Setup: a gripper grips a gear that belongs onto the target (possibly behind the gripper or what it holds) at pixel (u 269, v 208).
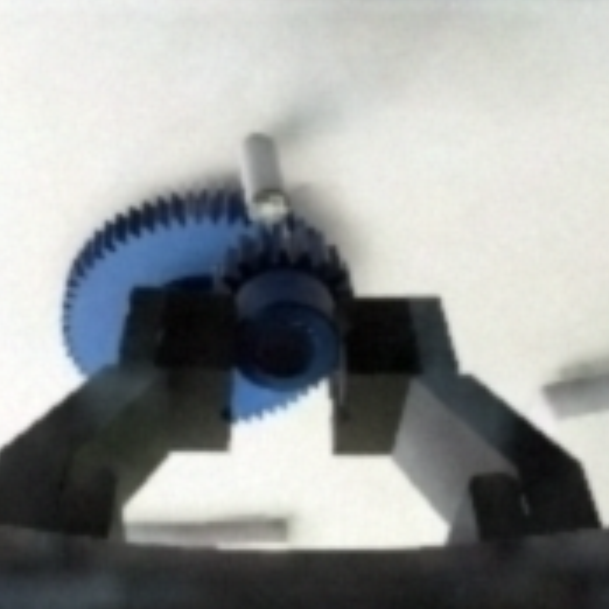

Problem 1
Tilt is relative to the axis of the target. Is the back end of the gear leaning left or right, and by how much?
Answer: Left, 3°
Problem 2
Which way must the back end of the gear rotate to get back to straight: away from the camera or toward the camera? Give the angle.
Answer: Away from the camera, 12°
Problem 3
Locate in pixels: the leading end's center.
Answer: [281, 282]
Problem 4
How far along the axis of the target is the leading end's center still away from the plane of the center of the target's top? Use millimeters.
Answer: 18.9 mm
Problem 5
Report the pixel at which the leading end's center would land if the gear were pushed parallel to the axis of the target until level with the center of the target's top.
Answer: [268, 218]
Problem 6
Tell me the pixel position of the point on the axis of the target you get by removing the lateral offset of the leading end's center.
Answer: [282, 272]
